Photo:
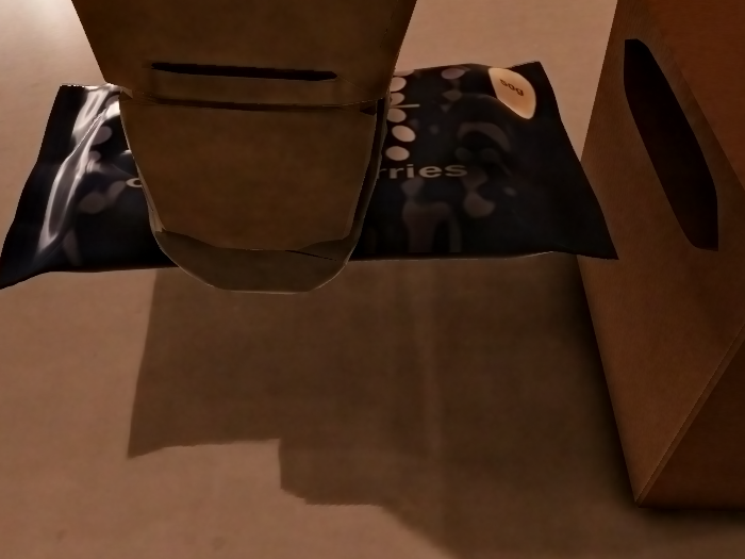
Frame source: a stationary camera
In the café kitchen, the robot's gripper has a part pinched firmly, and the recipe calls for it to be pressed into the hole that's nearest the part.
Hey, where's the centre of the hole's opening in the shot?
[662, 129]
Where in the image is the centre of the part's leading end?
[575, 143]
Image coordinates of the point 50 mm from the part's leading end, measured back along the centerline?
[339, 152]
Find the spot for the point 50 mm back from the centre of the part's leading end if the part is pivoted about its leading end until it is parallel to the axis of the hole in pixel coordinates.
[340, 150]
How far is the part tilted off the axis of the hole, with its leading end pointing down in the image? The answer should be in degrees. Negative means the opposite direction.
-1
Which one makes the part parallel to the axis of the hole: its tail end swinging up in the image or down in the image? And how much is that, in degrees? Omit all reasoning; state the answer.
Up, 1 deg
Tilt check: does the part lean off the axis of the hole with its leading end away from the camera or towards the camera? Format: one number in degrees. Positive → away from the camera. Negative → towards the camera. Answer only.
5
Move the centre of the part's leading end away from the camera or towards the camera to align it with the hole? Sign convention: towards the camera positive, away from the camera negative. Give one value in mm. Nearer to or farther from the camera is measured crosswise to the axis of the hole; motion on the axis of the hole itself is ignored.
6.8
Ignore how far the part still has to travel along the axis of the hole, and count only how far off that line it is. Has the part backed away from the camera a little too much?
Yes
